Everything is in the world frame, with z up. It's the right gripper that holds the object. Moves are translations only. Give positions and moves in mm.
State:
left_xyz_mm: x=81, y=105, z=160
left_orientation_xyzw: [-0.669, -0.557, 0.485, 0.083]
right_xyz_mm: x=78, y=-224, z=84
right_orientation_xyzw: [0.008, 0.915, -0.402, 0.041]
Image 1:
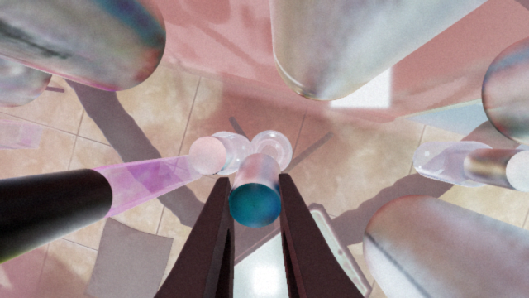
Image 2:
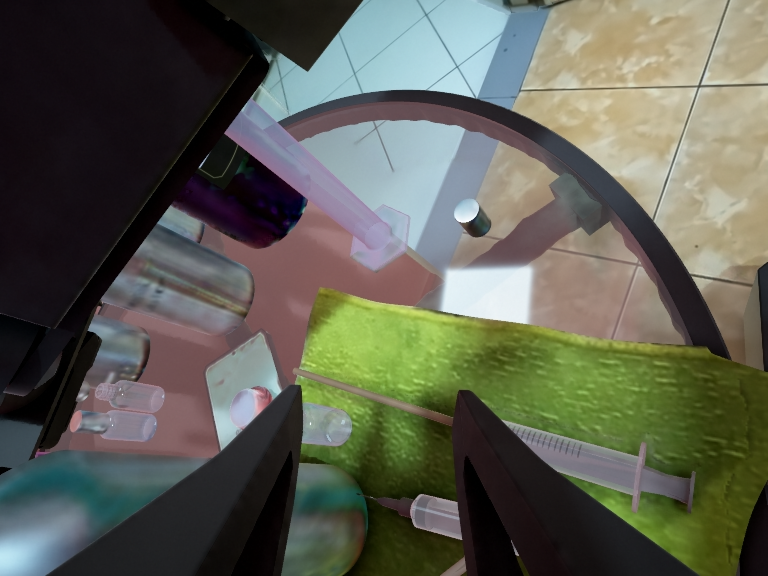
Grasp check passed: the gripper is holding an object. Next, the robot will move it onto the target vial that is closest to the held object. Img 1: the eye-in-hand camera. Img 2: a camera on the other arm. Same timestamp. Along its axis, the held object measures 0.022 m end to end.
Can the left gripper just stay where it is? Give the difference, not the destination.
x=0, y=0, z=0
